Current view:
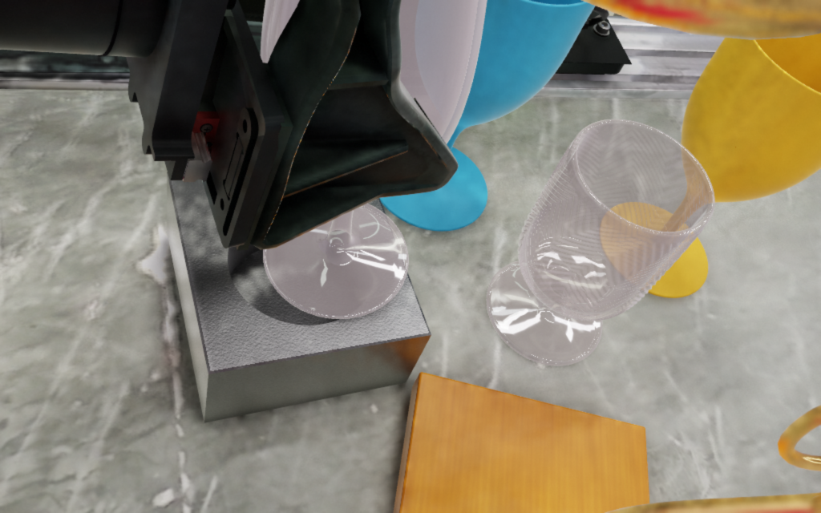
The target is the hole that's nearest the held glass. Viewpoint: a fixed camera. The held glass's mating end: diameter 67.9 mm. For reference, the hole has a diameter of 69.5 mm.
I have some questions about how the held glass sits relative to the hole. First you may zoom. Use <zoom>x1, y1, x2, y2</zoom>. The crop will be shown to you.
<zoom>170, 80, 480, 390</zoom>
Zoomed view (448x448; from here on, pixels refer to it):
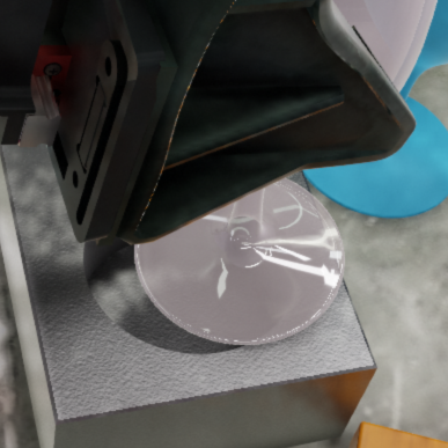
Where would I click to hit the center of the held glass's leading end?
(240, 254)
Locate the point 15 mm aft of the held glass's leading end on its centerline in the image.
(244, 228)
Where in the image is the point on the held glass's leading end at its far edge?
(260, 173)
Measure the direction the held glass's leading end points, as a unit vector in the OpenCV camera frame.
[-0.17, 0.54, 0.82]
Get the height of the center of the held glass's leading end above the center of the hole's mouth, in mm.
5.7 mm
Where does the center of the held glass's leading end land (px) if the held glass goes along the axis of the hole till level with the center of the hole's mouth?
(237, 264)
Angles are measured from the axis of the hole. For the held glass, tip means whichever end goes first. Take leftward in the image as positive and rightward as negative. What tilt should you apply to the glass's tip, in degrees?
4.0°
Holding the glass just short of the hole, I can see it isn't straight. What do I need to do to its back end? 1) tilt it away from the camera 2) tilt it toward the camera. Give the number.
1
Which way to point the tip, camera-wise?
Toward the camera.
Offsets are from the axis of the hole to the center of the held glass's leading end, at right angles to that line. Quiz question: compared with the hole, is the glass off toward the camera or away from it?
Away from it
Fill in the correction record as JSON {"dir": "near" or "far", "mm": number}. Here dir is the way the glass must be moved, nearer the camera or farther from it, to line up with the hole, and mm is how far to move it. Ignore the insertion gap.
{"dir": "near", "mm": 3.5}
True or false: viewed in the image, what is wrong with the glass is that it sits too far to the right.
True
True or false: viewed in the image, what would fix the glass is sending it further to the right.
False
